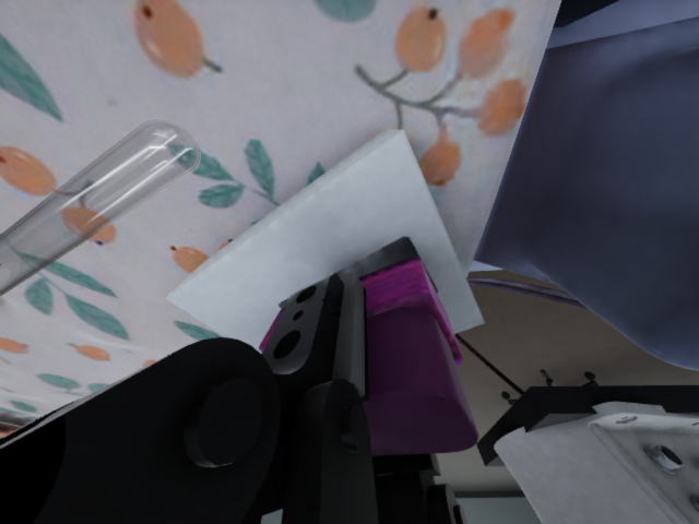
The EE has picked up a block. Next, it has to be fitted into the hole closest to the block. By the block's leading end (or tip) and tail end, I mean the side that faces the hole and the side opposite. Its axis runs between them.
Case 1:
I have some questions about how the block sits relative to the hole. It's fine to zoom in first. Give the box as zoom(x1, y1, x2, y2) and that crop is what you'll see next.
zoom(160, 100, 500, 440)
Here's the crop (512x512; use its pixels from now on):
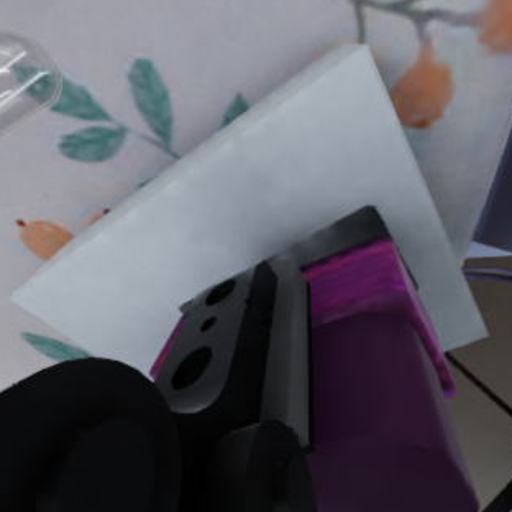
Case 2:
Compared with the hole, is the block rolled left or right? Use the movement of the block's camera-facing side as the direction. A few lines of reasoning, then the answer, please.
Across its leading end, its midline runs from (211, 351) to (413, 283)
Matched to the hole, that would run from (213, 353) to (411, 280)
So it's rolled about 2° right
Answer: right
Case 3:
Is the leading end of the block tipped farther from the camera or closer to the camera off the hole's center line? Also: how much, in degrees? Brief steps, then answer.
If it were straight, the block would be seen about 48° from end-on
It's seen about 46° from end-on
Its tail end leans 48 - 46 = 2° closer to the camera, so its leading end points farther from the camera
Answer: farther, 2°
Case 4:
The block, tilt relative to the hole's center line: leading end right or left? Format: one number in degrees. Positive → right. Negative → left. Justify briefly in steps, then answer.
Leading end at (298, 322)
10 mm back along its center line: (294, 351)
If it were straight, that would be at (300, 352)
The difference has a component of 5.2 px left
At about 3.99 px/mm, that's 5.2 / 3.99 = 1.3 mm
Its tail end leans asin(1.3 / 10) = 7° that way, so its leading end points right
Answer: 7
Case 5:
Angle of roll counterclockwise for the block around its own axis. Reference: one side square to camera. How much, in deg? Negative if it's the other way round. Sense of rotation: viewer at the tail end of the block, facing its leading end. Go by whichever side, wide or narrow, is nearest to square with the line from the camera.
35
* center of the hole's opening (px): (296, 299)
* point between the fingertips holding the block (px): (302, 358)
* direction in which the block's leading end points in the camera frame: [0.13, -0.52, 0.85]
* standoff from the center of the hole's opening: 9.3 mm
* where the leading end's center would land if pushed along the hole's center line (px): (297, 298)
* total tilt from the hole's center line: 8°
